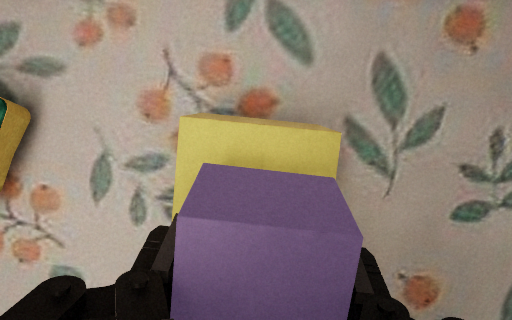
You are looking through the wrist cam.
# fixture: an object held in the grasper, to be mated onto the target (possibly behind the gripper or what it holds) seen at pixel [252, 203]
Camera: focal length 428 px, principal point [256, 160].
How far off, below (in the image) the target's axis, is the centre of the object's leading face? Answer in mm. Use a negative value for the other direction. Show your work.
Leading end at [261, 230], target at [252, 203]
Gap along the axis ≈ 20.2 mm
Pushed straight on, it lands at [260, 216]
Its miss has a component of 13.2 px down in the image
Scale that way ≈ 2.22 px/mm
Offset = 13.2 / 2.22 = 5.9 mm
=> 5.9
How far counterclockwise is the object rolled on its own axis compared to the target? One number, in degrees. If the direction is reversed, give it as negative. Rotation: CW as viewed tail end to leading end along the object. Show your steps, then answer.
Across its leading end, its midline runs from [197, 223] to [324, 237]
Matched to the target, that would run from [197, 223] to [324, 236]
So it's rolled about 1° clockwise
=> -1
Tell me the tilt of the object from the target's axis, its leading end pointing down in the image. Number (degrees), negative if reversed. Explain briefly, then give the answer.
Leading end at [261, 230]
50 mm back along its center line: [259, 307]
If it were straight, that would be at [263, 282]
The difference has a component of 25.7 px down in the image
At about 3.4 px/mm, that's 25.7 / 3.4 = 7.6 mm
Its tail end leans asin(7.6 / 50) = 9° that way, so its leading end points up in the image
=> -9
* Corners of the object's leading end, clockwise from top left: [202, 162], [334, 177], [314, 292], [193, 279]
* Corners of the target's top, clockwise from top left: [178, 115], [342, 132], [322, 287], [166, 271]
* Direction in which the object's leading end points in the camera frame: [0.02, -0.28, 0.96]
